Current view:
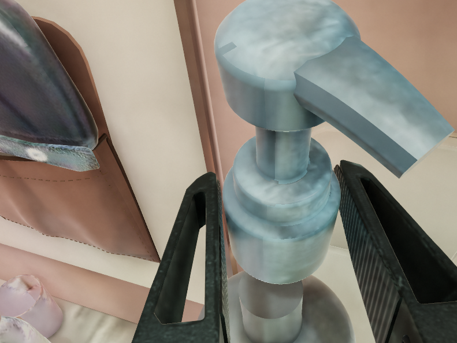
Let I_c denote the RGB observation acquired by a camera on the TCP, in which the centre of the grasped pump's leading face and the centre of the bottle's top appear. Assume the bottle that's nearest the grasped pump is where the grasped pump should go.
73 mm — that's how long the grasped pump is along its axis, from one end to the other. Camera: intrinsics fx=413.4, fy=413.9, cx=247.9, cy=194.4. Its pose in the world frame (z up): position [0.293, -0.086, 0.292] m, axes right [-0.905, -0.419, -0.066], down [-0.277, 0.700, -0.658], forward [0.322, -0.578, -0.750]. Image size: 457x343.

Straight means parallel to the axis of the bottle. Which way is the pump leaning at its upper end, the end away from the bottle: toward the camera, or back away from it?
Toward the camera
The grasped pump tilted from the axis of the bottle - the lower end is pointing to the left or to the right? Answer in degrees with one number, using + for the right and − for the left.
-1
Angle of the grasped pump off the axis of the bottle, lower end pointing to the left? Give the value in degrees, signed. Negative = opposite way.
1
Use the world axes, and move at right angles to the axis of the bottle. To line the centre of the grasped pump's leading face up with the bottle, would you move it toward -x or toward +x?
+x
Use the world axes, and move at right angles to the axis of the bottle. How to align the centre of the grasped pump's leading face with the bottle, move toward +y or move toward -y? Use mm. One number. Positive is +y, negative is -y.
-0.3
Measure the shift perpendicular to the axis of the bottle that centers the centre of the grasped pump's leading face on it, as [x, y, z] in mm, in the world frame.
[3.9, -0.3, 0.0]
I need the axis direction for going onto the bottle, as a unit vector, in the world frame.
[0.00, 0.00, -1.00]
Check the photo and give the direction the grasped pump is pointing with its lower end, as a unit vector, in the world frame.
[0.07, -0.09, -0.99]
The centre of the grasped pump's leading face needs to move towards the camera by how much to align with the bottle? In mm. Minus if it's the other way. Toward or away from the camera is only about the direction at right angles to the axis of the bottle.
-1.9
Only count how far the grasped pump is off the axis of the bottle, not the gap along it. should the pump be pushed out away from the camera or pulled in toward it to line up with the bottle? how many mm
pushed out away from the camera, 1.9 mm
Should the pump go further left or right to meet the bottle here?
left
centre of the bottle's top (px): (270, 288)
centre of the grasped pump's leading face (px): (279, 238)
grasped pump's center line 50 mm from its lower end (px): (283, 118)
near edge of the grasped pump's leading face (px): (281, 285)
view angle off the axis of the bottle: 29°
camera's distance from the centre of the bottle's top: 15.5 cm
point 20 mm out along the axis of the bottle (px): (269, 258)
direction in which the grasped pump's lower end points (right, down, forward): [0.04, 0.57, 0.82]
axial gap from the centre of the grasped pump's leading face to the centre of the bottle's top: 33.9 mm
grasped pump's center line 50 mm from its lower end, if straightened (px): (276, 100)
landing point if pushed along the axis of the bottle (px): (280, 292)
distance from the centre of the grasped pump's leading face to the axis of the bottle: 3.9 mm
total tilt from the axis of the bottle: 7°
